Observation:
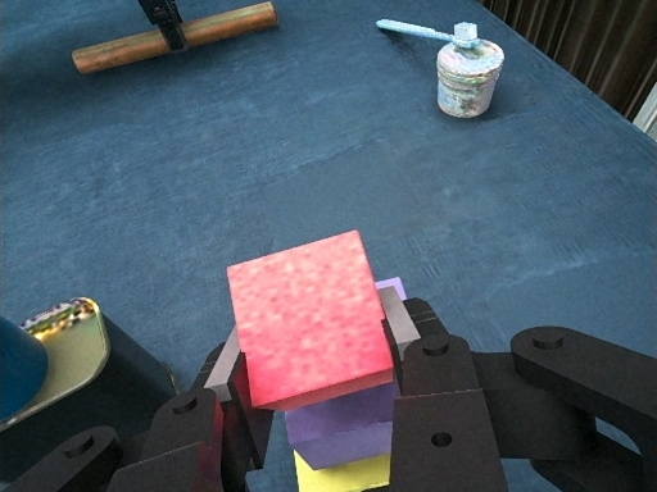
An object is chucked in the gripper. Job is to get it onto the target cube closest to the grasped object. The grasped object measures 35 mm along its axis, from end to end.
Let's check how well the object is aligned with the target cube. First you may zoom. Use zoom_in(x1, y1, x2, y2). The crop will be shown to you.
zoom_in(140, 162, 470, 492)
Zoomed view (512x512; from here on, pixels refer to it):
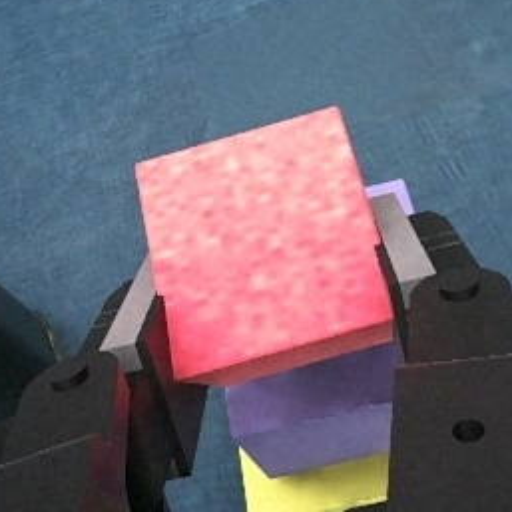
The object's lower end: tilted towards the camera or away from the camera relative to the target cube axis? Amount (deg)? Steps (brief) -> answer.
Lower end at (290, 274)
30 mm back along its center line: (265, 241)
If it were straight, that would be at (267, 200)
The difference has a component of 36.8 px towards the camera
At about 5.33 px/mm, that's 36.8 / 5.33 = 6.9 mm
Its rear end leans asin(6.9 / 30) = 13° that way, so its lower end points away from the camera
Answer: away, 13°
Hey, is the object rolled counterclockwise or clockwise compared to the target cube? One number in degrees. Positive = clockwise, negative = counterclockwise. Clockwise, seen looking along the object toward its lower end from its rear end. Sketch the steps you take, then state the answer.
Across its lower end, its midline runs from (206, 298) to (373, 250)
Matched to the target cube, that would run from (206, 295) to (374, 253)
So it's rolled about 2° counterclockwise
Answer: -2
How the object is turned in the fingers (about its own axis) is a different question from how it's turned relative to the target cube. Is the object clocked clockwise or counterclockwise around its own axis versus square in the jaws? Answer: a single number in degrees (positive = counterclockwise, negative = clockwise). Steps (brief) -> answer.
Across its lower end, its midline runs from (206, 298) to (373, 250)
Square in the fingers, that would run from (205, 293) to (375, 254)
So it's rolled about 3° counterclockwise
Answer: 3
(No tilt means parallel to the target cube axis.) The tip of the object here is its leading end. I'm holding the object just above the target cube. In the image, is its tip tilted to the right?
Yes
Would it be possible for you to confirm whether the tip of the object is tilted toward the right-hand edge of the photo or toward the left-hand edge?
It is tilted toward the right-hand edge.
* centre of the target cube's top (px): (325, 295)
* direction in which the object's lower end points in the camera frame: [0.13, 0.37, 0.92]
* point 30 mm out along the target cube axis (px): (312, 233)
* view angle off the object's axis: 13°
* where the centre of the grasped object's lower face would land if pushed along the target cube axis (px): (299, 304)
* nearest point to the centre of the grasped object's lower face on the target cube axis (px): (318, 264)
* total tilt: 14°
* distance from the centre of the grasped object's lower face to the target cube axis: 6.2 mm
